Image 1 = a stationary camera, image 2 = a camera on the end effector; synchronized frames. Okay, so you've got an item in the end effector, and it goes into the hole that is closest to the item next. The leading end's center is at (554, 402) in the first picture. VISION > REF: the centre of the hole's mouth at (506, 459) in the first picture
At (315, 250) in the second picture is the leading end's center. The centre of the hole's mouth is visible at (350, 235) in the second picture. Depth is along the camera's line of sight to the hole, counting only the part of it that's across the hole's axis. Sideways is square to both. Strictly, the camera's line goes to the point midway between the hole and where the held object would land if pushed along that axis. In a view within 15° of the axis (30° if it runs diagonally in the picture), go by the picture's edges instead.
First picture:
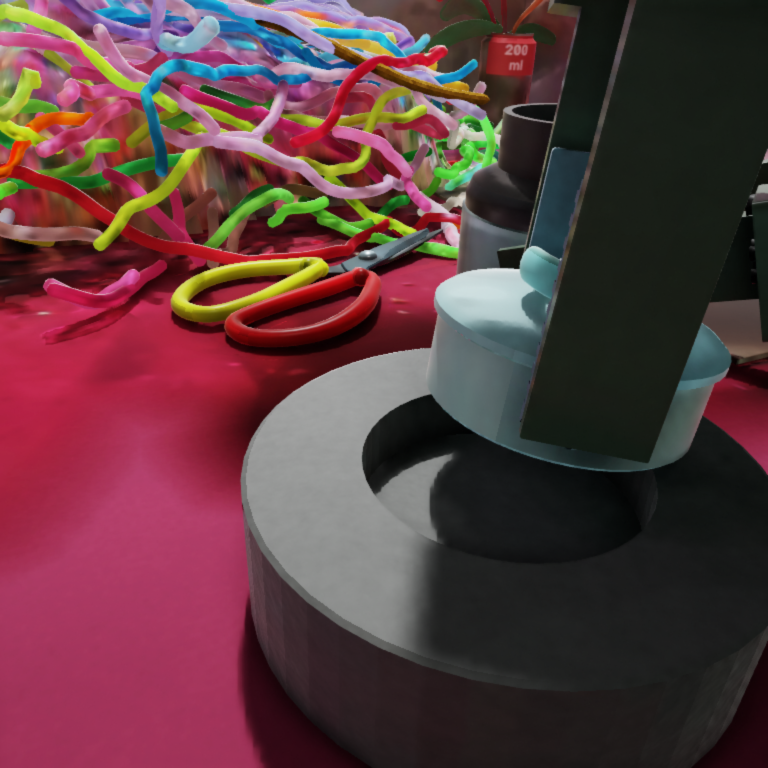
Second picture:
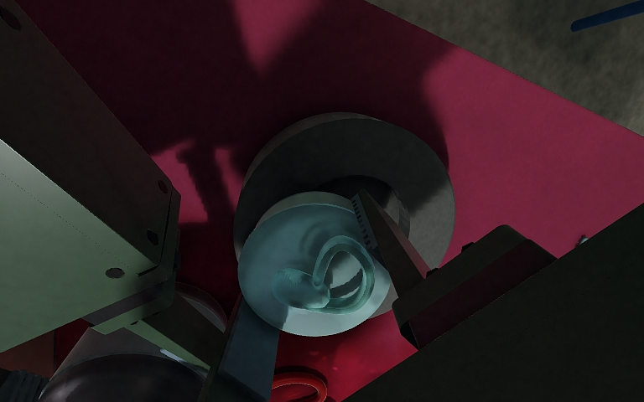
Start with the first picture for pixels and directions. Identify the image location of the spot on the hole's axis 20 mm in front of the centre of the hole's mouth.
(517, 384)
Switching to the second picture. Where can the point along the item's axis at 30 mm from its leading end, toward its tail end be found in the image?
(315, 287)
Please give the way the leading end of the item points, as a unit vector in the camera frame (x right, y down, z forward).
[-0.02, -0.35, 0.94]
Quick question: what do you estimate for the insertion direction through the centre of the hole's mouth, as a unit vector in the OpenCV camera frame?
[-0.16, -0.36, 0.92]
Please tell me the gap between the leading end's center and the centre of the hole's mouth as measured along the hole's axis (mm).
6.9 mm
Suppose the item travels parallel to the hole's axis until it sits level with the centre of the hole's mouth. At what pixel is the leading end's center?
(313, 244)
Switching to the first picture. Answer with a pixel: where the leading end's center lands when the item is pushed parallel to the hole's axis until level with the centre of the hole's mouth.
(549, 425)
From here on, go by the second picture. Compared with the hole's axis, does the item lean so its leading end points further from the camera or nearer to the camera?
Further
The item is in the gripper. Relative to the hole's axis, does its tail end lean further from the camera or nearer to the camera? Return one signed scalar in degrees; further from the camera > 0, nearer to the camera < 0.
-3.4
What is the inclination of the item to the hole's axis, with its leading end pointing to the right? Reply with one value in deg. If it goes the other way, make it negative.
7.2
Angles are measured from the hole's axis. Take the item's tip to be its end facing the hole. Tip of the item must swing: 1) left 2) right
1
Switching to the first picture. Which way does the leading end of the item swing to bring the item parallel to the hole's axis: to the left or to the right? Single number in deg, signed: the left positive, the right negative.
-5.2
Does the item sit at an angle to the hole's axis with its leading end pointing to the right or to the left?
Left
